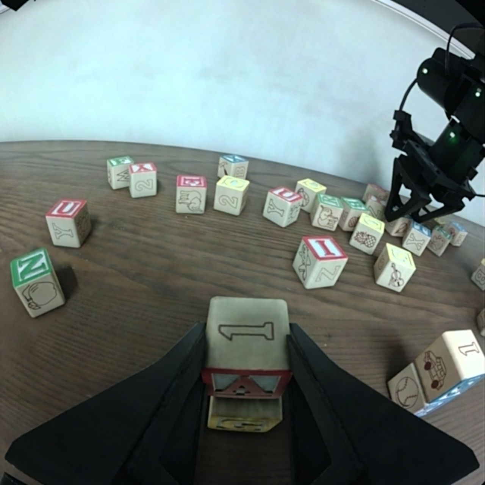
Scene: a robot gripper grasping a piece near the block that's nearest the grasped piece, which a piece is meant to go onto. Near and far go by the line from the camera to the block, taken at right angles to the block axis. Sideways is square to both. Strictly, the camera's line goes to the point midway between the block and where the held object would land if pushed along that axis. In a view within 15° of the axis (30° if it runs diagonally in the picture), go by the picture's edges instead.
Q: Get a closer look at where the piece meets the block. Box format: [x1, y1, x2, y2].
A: [210, 310, 370, 470]
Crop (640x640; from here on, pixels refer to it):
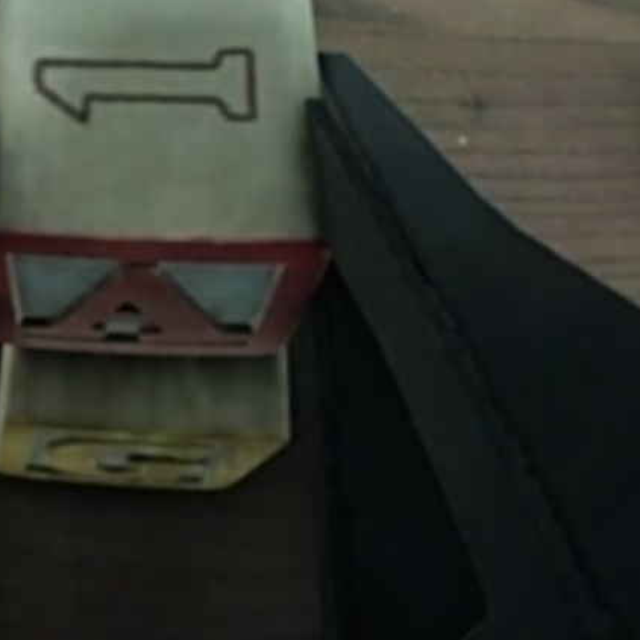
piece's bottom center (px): (139, 227)
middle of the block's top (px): (157, 304)
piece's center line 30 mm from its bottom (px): (154, 82)
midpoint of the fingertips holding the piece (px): (148, 99)
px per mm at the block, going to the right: 9.1
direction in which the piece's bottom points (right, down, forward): [-0.04, 0.80, 0.60]
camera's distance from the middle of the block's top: 11.5 cm
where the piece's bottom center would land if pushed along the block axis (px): (132, 242)
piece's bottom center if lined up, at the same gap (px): (164, 291)
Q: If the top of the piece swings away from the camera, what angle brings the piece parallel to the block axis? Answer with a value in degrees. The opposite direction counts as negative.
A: 3.7
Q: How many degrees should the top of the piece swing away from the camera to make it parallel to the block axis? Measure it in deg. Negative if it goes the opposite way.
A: 3.7
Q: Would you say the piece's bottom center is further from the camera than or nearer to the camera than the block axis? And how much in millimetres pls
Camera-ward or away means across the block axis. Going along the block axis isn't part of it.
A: further, 6 mm
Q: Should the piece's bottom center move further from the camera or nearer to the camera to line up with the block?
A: nearer
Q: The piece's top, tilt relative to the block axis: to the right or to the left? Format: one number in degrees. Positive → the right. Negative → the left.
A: -6.7
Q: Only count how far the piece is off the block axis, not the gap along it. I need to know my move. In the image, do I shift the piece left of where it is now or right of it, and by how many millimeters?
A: Right of it, 5 mm
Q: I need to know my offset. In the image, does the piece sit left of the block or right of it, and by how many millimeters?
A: Left of it, 5 mm
